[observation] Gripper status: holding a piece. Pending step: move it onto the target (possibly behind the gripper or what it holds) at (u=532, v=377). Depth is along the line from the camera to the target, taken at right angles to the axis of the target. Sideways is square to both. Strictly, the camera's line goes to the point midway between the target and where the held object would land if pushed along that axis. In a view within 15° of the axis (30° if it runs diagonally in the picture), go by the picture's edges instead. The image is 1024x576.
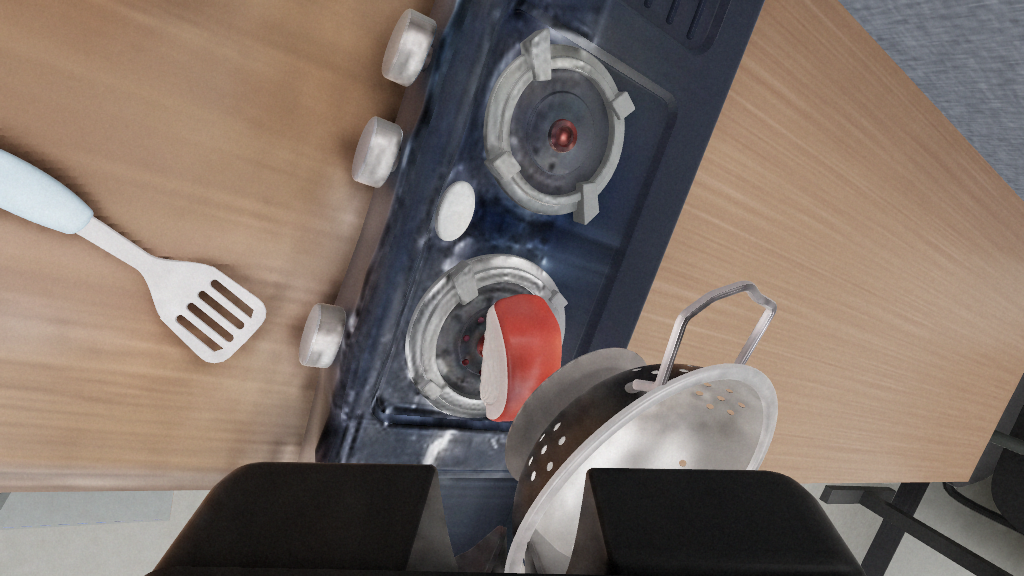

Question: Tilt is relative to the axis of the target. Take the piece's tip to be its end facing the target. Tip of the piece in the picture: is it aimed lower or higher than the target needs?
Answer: higher
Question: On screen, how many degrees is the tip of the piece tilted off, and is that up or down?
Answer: 7°, up
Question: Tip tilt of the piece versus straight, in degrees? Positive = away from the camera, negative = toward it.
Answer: -9°
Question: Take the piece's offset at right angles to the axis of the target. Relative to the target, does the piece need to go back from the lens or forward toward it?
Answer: Back from the lens, 5.6 mm.
